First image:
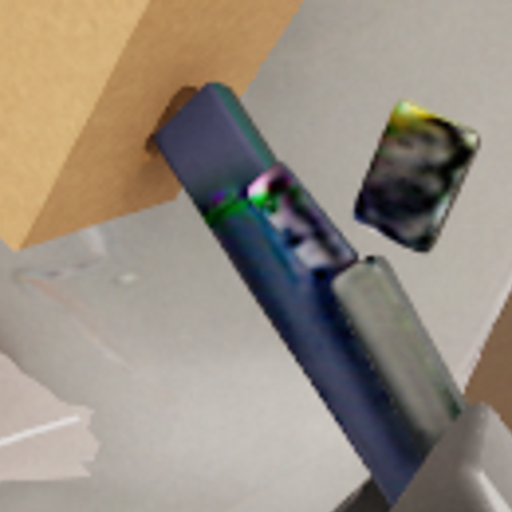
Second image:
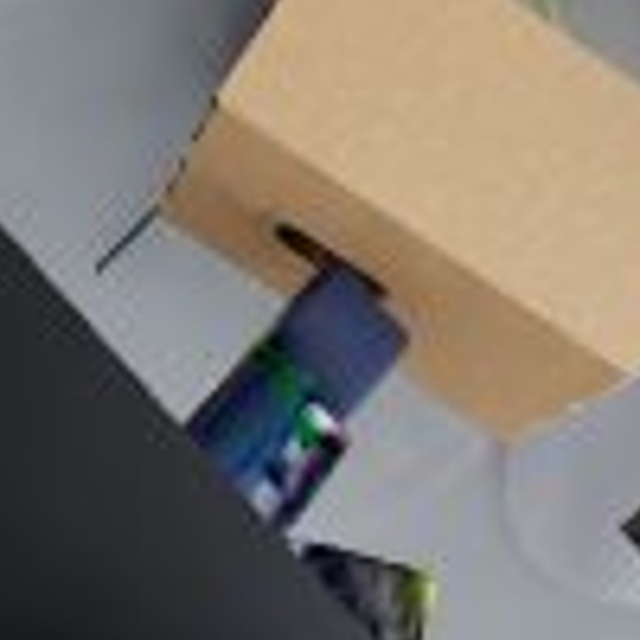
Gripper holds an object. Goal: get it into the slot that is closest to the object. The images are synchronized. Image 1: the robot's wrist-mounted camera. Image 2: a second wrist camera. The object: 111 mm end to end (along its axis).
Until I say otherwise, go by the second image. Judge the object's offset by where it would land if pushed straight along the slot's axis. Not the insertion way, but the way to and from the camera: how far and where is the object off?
2.0 mm too close to the camera
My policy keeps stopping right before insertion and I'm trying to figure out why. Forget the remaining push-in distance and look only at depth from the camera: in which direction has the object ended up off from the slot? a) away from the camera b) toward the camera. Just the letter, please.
b
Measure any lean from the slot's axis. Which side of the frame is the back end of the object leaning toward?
Left
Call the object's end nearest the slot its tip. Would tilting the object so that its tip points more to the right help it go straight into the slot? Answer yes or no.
no
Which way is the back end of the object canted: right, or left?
It's canted left.
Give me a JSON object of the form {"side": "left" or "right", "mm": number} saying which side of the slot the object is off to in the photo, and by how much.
{"side": "right", "mm": 6.1}
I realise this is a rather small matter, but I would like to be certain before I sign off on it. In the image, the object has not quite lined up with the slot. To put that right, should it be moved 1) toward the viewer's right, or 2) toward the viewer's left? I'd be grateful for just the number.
2
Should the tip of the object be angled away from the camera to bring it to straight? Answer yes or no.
no
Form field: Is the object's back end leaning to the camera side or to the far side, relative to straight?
The back end leans 10.2° to the camera side.
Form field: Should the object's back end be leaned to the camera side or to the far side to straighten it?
The back end should be leaned 10.2° to the far side.
